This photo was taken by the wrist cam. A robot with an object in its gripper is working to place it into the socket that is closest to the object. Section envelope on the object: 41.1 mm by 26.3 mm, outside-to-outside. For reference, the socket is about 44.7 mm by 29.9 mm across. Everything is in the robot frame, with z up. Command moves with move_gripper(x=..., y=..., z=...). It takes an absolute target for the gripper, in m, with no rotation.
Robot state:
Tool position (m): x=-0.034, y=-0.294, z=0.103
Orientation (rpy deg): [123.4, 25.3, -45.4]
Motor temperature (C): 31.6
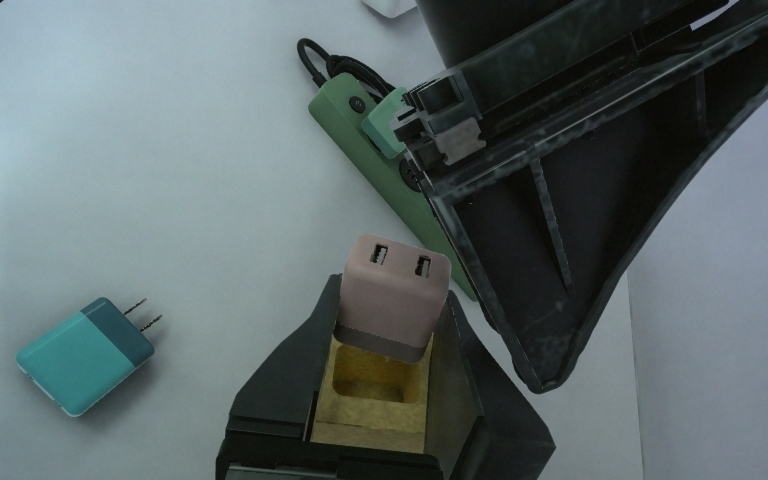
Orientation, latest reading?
[123.4, 25.3, -45.4]

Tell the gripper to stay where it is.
move_gripper(x=-0.034, y=-0.294, z=0.103)
